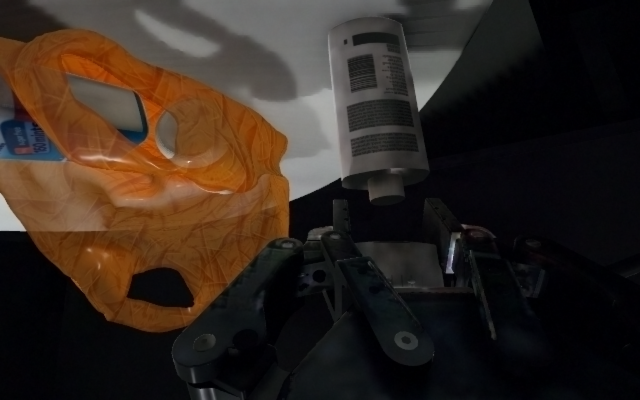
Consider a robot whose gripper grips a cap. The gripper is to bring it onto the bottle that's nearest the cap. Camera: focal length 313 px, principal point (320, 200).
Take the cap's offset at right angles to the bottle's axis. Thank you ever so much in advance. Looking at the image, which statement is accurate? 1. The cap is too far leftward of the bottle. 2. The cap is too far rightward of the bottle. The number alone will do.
1
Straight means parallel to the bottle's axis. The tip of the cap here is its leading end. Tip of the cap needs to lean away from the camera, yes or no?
No
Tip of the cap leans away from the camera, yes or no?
Yes
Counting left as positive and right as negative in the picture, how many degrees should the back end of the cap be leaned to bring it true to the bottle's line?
-3°
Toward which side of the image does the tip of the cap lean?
Right
